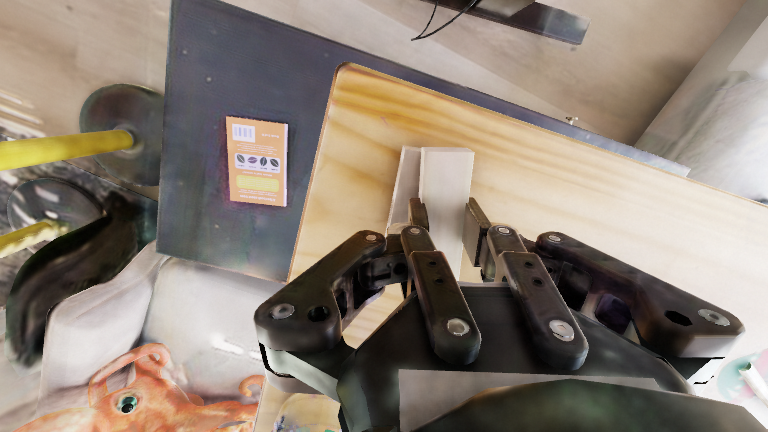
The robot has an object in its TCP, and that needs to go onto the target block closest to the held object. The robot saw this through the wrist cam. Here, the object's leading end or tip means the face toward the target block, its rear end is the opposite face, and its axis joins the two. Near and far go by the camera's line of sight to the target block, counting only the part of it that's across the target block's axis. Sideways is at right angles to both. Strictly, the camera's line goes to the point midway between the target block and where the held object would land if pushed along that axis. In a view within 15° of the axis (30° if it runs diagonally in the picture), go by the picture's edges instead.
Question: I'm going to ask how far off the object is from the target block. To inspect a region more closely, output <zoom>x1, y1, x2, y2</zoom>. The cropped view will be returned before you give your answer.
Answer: <zoom>320, 120, 530, 330</zoom>
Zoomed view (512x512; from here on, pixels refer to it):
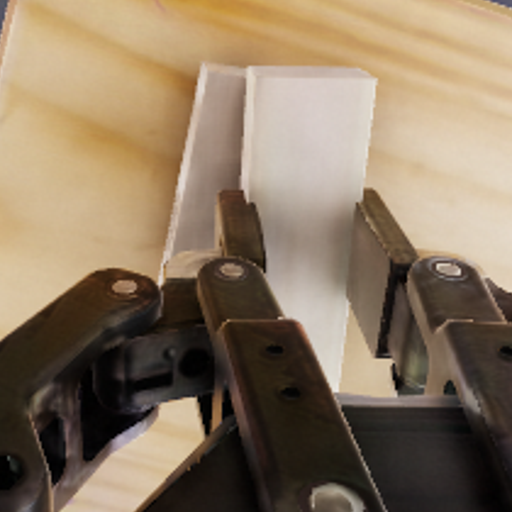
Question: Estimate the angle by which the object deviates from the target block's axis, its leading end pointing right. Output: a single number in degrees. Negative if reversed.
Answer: 2
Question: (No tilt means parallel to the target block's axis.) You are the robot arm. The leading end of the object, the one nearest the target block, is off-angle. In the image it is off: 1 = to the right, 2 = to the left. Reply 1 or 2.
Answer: 1
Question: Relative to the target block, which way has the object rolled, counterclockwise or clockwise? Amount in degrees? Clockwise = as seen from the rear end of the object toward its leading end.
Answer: 9 degrees counterclockwise
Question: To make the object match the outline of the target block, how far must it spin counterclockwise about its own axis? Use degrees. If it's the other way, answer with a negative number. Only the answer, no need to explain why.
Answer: -9
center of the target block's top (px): (226, 235)
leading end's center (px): (289, 226)
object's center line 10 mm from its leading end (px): (296, 242)
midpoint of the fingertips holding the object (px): (292, 225)
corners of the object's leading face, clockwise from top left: (247, 65), (359, 67), (325, 364), (229, 362)
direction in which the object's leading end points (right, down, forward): [0.01, -0.36, 0.93]
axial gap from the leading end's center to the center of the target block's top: 1.2 mm
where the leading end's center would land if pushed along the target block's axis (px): (288, 224)
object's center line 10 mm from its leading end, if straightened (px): (298, 241)
